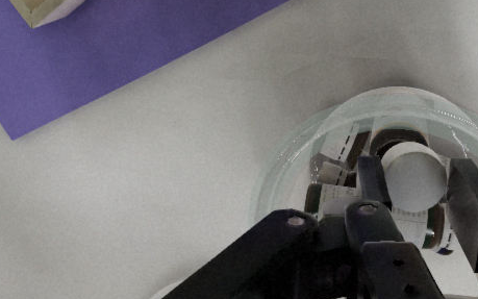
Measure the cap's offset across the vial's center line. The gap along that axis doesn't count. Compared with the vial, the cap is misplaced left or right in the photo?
Right

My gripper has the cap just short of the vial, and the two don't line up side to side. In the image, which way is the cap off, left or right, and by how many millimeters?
Right, 3.5 mm

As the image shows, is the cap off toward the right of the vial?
Yes

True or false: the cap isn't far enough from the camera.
True

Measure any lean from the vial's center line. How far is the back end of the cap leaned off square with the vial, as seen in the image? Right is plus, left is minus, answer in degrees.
8°

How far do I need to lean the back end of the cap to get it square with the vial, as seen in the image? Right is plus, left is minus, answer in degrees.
-8°

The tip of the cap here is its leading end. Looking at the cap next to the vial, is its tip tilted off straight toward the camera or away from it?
Its tip is tilted off away from the camera.

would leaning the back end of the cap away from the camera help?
yes

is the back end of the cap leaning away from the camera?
no
